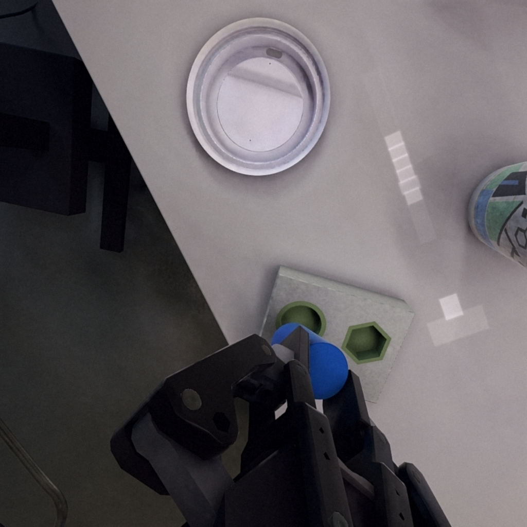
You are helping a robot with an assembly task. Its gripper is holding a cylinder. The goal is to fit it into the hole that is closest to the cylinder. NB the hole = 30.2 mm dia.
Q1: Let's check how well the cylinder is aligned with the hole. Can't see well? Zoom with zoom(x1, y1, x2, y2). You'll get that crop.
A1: zoom(210, 240, 390, 420)
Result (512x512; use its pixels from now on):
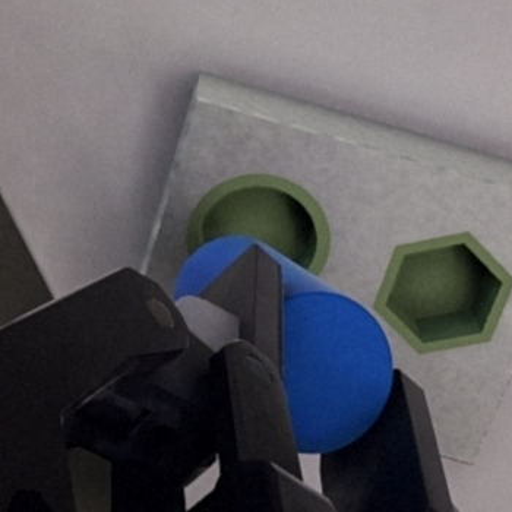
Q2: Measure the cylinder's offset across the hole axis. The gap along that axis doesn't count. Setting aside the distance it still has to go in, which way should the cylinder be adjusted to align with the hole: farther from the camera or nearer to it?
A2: Nearer
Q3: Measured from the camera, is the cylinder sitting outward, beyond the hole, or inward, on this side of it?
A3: Outward
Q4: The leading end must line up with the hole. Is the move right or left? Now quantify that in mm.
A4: Right, 6.5 mm
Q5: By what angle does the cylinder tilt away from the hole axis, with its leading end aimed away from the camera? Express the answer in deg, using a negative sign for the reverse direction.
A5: +15
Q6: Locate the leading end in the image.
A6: [233, 295]
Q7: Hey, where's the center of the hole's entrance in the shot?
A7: [257, 240]
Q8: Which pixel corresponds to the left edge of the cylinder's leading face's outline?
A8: [173, 300]
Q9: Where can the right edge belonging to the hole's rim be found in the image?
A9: [317, 239]
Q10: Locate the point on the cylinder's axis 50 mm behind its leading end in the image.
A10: [296, 357]
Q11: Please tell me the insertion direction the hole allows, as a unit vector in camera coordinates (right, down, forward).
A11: [0.08, -0.25, 0.96]
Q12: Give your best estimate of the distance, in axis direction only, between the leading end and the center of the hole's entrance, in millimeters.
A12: 17.0 mm
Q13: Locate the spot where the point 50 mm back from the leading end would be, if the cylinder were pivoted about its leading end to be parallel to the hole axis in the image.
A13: [233, 422]
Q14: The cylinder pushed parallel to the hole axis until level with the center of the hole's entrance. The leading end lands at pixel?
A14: [233, 264]
